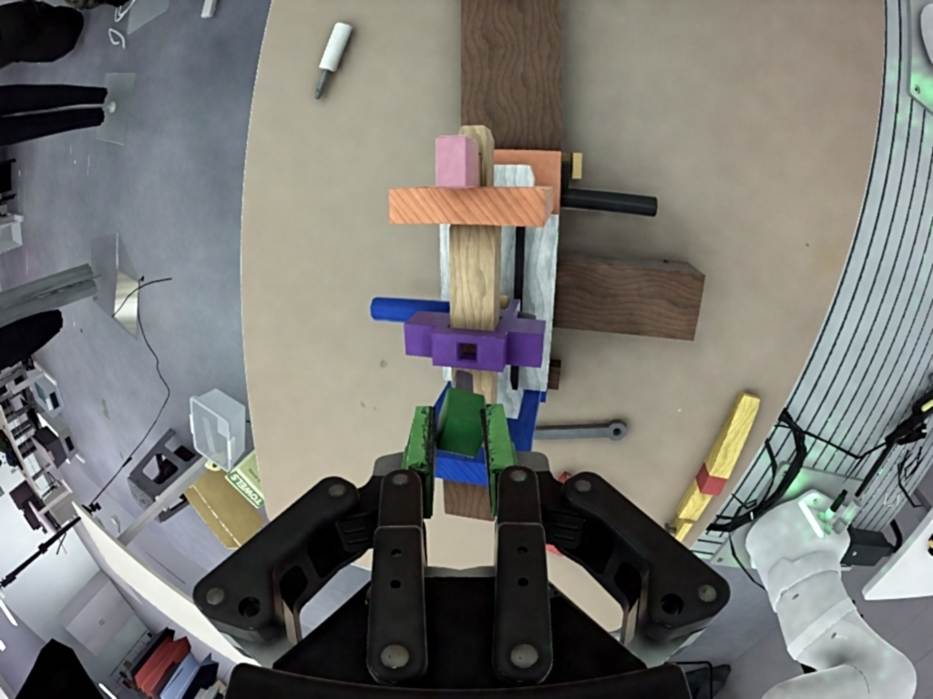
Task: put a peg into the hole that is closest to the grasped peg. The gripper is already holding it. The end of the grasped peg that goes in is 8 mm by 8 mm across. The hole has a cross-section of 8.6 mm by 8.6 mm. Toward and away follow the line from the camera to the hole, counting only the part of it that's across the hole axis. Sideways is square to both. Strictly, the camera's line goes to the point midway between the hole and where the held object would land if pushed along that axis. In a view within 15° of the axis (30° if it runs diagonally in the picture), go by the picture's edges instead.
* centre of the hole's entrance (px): [467, 352]
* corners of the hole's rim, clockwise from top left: [457, 342], [476, 344], [476, 362], [457, 360]
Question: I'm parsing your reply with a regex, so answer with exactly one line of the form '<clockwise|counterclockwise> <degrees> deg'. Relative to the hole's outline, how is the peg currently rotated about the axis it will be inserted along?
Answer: clockwise 17 deg
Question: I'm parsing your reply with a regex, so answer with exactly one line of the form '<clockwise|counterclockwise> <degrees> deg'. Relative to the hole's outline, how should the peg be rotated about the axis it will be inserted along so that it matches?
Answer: counterclockwise 17 deg
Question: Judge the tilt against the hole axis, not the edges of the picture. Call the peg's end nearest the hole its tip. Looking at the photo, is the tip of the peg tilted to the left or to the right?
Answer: To the left.
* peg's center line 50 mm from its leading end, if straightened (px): [429, 434]
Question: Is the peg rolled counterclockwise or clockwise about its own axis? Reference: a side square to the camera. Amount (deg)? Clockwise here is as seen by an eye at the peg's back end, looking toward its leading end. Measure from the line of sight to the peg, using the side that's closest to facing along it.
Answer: clockwise, 16°
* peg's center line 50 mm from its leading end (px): [461, 436]
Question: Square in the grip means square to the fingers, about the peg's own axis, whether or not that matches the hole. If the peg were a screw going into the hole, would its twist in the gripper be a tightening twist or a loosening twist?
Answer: It would be a tightening twist of 16 degrees.
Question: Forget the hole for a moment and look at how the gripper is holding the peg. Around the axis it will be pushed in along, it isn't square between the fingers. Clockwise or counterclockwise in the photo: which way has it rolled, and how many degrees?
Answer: clockwise, 16 degrees
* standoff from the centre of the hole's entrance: 9.4 mm
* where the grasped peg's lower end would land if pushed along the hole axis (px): [466, 366]
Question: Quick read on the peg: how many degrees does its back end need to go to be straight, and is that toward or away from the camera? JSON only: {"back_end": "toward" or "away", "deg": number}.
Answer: {"back_end": "away", "deg": 7}
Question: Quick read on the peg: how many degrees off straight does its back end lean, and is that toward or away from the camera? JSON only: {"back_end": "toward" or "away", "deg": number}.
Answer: {"back_end": "toward", "deg": 7}
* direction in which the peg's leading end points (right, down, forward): [-0.01, -0.40, 0.92]
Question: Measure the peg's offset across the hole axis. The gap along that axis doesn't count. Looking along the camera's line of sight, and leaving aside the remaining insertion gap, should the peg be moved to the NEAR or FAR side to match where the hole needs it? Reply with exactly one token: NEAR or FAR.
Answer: NEAR
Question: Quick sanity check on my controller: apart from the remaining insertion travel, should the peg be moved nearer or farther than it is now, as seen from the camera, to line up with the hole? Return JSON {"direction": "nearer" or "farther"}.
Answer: {"direction": "nearer"}
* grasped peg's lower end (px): [462, 375]
